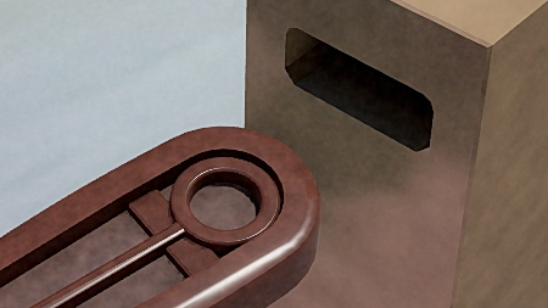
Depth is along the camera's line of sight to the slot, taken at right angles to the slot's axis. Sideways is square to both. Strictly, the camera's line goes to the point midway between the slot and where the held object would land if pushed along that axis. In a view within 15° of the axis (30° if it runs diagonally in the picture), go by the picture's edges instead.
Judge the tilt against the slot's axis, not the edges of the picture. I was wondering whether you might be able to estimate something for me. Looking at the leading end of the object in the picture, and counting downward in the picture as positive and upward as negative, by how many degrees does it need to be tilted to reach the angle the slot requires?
-7°
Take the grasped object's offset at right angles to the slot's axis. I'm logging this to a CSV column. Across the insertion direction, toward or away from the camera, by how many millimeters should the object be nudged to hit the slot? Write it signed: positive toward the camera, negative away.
-3
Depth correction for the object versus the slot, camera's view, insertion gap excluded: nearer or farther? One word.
farther
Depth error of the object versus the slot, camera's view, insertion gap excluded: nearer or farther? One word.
nearer
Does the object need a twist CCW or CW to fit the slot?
It needs a 7° twist CCW.
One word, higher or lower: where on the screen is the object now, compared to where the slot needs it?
lower
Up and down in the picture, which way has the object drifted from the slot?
Down
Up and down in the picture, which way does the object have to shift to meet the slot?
Up
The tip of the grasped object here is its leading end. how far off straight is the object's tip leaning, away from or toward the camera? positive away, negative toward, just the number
-10°
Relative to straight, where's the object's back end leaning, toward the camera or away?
It's leaning away from the camera.
